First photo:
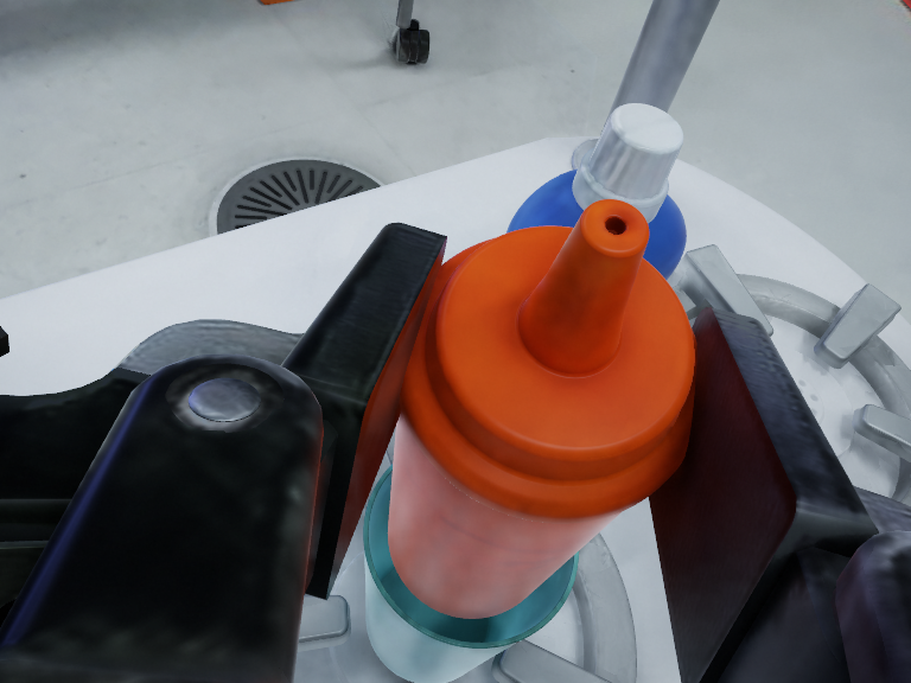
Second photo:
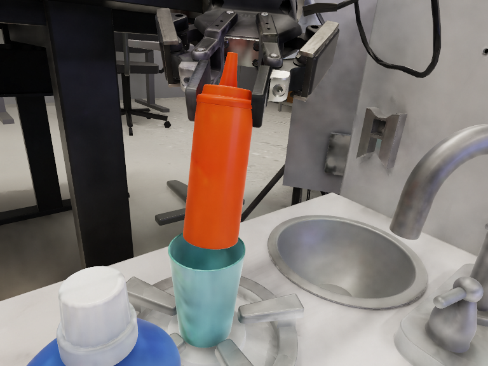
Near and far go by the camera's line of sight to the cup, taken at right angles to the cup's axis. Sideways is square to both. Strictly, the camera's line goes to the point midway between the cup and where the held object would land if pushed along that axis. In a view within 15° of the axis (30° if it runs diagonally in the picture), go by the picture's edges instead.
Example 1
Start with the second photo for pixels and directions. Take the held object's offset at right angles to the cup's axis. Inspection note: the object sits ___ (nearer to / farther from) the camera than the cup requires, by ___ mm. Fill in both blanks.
Farther from, 2.3 mm

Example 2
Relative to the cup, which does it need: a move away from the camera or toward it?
toward

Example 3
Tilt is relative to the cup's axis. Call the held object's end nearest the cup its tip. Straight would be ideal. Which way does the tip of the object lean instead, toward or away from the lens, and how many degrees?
Toward the lens, 9°

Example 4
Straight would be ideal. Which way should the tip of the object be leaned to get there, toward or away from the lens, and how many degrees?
Away from the lens, 9°

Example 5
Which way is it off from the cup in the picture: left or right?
Right

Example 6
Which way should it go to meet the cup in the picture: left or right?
Left

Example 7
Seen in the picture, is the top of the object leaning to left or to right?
right

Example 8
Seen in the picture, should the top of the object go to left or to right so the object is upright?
left

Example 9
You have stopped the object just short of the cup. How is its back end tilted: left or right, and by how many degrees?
Right, 4°
